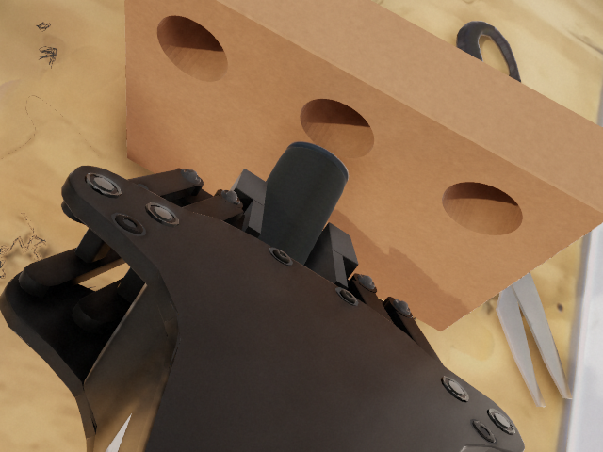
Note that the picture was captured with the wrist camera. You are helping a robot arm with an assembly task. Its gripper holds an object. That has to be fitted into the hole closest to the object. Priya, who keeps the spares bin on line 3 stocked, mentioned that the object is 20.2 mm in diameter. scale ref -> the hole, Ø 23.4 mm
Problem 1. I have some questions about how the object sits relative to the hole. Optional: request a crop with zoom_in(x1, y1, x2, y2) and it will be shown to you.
zoom_in(210, 60, 460, 310)
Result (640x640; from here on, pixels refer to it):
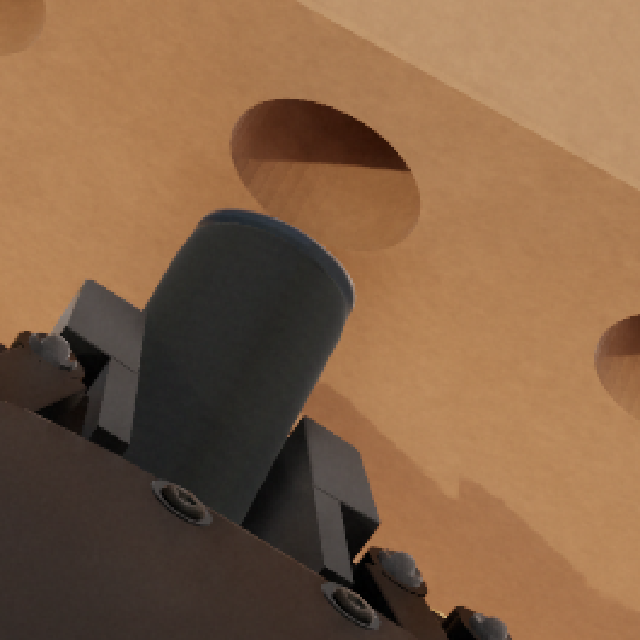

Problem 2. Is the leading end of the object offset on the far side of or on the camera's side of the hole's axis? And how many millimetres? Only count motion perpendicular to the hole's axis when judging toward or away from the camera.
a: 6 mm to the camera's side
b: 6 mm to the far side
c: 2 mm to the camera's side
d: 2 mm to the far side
d

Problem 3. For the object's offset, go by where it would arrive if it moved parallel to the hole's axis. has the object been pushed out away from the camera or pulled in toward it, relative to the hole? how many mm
pushed out away from the camera, 2 mm

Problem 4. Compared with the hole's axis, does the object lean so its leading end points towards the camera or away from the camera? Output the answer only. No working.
Towards

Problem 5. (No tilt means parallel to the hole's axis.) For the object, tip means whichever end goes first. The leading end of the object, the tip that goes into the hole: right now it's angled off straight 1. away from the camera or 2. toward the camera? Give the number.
2

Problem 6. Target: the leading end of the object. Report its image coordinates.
(276, 263)

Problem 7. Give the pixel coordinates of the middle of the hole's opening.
(323, 178)

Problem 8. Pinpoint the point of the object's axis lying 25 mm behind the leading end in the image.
(171, 450)

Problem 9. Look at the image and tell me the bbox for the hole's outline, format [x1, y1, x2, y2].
[230, 98, 420, 251]

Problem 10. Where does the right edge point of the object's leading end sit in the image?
(353, 307)

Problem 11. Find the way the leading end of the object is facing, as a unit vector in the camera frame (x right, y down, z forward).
[0.45, -0.82, 0.36]

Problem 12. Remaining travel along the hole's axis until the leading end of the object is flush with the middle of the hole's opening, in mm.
12 mm

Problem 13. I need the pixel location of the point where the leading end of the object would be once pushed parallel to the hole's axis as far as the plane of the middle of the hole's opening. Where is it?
(319, 190)

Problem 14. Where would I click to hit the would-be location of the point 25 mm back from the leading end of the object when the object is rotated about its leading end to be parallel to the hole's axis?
(176, 437)

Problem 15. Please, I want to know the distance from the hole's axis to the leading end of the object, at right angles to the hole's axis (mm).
2 mm
